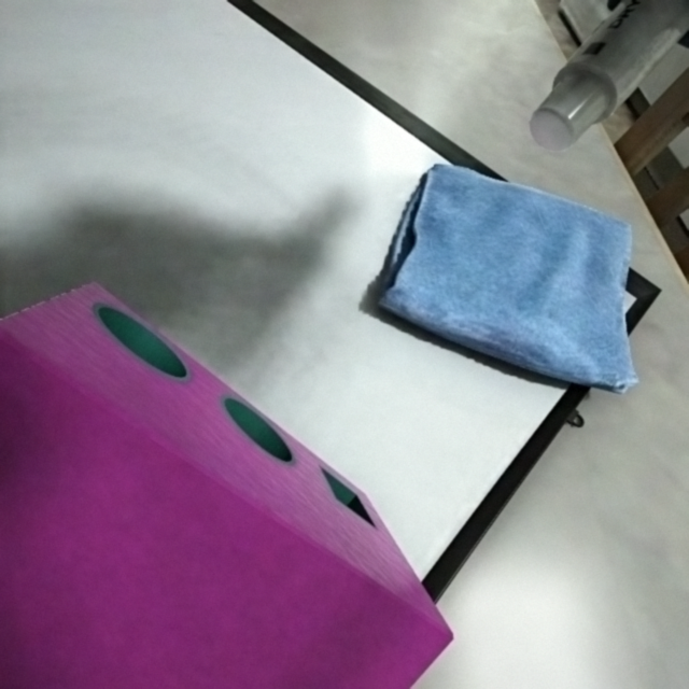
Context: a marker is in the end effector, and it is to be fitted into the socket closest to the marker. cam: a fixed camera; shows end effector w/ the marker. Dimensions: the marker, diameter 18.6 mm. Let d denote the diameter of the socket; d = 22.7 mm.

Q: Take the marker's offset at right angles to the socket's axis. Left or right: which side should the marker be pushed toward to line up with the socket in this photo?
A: left

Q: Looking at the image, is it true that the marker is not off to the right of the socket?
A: No

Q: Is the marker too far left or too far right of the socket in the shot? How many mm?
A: Right, 2.4 mm
